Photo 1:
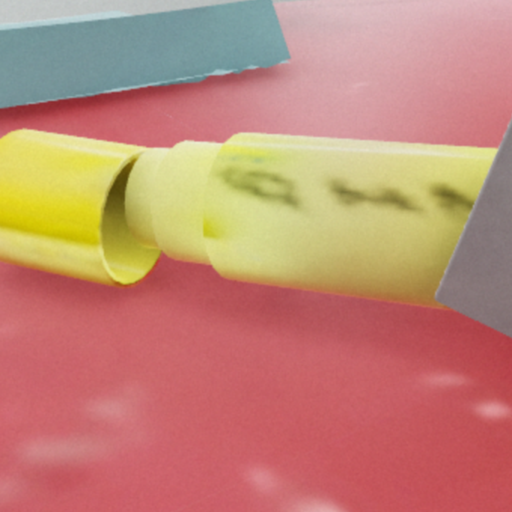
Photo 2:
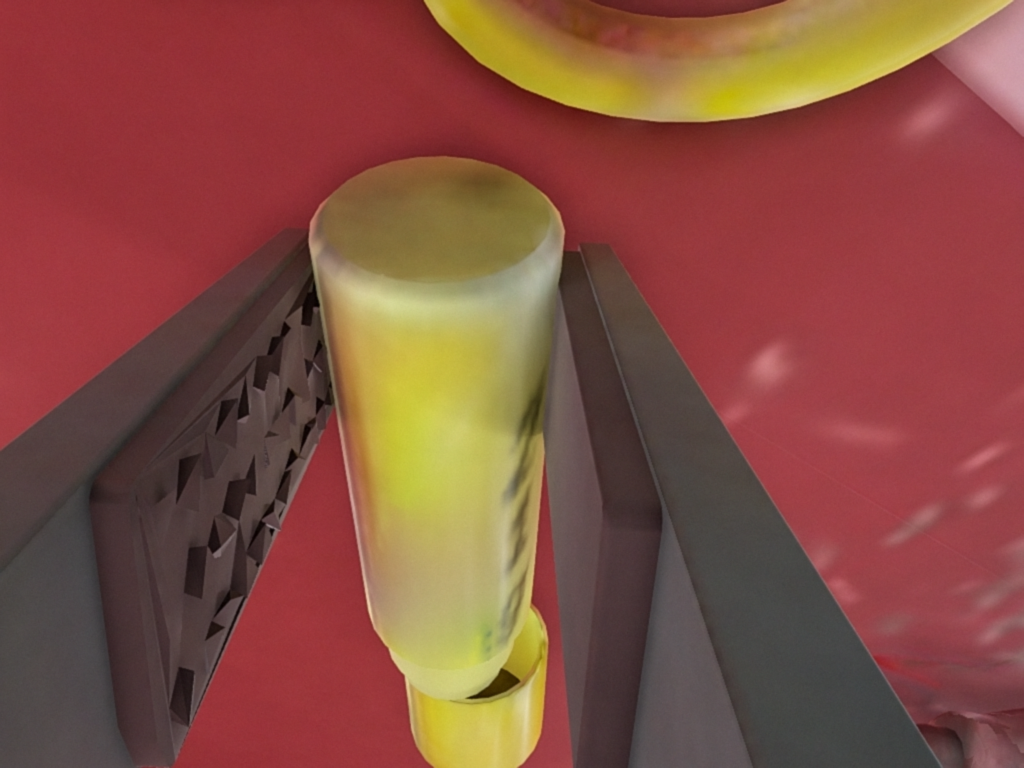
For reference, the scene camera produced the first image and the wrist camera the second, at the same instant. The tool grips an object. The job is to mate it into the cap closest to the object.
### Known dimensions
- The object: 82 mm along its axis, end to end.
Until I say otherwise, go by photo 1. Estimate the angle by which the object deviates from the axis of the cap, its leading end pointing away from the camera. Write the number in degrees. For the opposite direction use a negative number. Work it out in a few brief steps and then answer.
Leading end at [154, 197]
50 mm back along its center line: [440, 226]
If it were straight, that would be at [440, 247]
The difference has a component of 3.3 px nearer to the camera
At about 1.26 px/mm, that's 3.3 / 1.26 = 2.6 mm
Its tail end leans asin(2.6 / 50) = 3° that way, so its leading end points further from the camera
So: +3

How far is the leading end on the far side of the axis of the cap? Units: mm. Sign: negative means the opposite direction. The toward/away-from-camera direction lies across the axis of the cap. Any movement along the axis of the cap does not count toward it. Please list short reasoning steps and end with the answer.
Photo 1: leading end at [154, 197], cap at [138, 218]
Photo 2: leading end at [451, 649], cap at [475, 640]
Let g be the gap along the axis, d the offset away from photo 1's camera, and s the offset downward in photo 1
s ≈ -3.9 mm
In photo 1 it looks 2.1 mm out along the axis: 0.86 g + 0.52 d + 0.01 s = 2.1
In photo 2 it looks -3.8 mm across the axis (right is positive): -0.86 d + 0.51 s = -3.8
Solving: g = 1.2 mm, d = 2.1 mm
So: +2.1

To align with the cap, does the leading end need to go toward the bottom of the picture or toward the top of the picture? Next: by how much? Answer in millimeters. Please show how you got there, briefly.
Leading end at [154, 197], cap at [138, 218]
Gap along the axis ≈ 1.2 mm
Pushed straight in, it lands at [148, 196]
Its miss has a component of 22.9 px toward the top of the picture
Scale that way ≈ 5.87 px/mm
Offset = 22.9 / 5.87 = 3.9 mm
So: 3.9 mm down
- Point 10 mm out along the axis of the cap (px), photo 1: [190, 227]
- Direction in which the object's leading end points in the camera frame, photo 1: [-0.92, -0.10, 0.37]
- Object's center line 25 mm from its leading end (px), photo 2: [449, 561]
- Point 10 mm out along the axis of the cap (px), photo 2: [474, 603]
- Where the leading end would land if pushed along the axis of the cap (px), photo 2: [452, 653]

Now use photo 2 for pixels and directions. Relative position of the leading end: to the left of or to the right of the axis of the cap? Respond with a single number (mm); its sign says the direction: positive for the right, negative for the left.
-3.8

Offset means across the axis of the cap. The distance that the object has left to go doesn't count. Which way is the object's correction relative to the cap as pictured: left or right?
Right
